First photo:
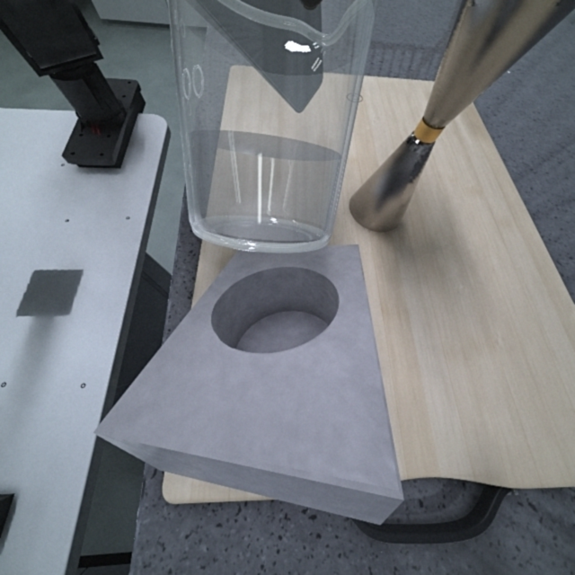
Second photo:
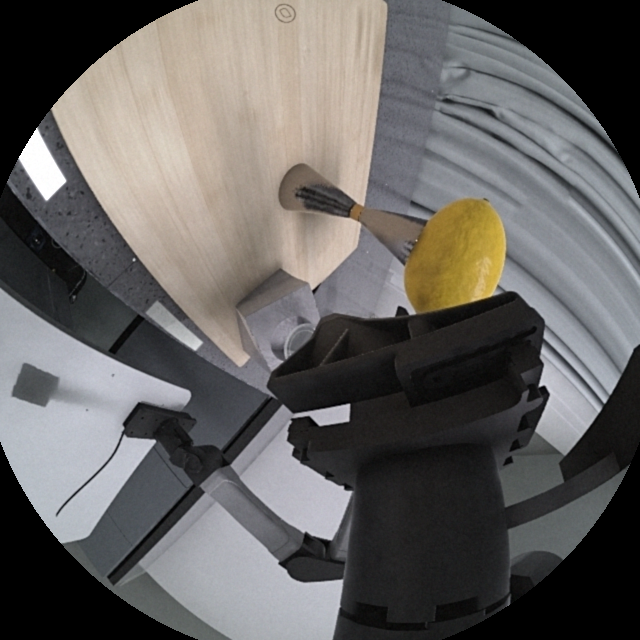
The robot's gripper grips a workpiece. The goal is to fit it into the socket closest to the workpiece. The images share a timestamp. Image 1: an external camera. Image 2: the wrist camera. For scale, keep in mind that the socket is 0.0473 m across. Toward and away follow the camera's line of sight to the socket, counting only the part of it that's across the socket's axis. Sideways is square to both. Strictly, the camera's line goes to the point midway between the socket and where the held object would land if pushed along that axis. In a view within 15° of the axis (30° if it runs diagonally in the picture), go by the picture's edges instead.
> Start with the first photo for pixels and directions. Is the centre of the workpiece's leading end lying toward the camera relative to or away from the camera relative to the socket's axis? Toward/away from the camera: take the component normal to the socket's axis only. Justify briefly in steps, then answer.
The first photo: leading end at [263, 235], socket at [274, 300]
The second photo: leading end at [304, 347], socket at [293, 339]
Let g be the gap along the axis, d the offset away from the first photo's camera, and s the offset to the right in the first photo
s ≈ 1.3 mm
In the first photo it looks 20.9 mm out along the axis: 0.78 g + 0.62 d - 0.01 s = 20.9
In the second photo it looks 11.4 mm out along the axis: 0.59 g - 0.81 d - 0.01 s = 11.4
Solving: g = 24.1 mm, d = 3.4 mm
=> away
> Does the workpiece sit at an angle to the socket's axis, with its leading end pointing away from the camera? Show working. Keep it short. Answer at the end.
If it were straight, the workpiece would be seen about 69° from end-on
It's seen about 77° from end-on
Its back end leans 77 - 69 = 8° away from the camera, so its leading end points toward the camera
=> no
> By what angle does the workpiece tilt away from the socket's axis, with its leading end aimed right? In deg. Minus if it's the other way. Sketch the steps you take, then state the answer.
Leading end at [263, 235]
30 mm back along its center line: [269, 118]
If it were straight, that would be at [236, 115]
The difference has a component of 33.1 px right
At about 4.05 px/mm, that's 33.1 / 4.05 = 8.2 mm
Its back end leans asin(8.2 / 30) = 16° that way, so its leading end points left
=> -16
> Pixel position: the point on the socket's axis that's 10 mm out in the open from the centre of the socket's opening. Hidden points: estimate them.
[269, 278]
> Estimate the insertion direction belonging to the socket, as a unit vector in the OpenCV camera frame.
[0.14, 0.80, 0.59]
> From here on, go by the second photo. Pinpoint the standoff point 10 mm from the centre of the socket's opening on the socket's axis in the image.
[298, 344]
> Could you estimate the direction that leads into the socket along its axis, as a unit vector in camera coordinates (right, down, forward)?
[-0.52, -0.33, 0.79]
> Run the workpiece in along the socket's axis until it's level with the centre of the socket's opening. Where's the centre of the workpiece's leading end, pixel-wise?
[292, 336]
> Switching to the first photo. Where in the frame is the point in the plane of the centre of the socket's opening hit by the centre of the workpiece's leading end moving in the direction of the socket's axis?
[276, 294]
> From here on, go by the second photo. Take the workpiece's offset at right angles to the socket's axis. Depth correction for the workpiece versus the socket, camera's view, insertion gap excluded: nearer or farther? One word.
farther
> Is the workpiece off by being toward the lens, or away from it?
Toward the lens, 3.3 mm.
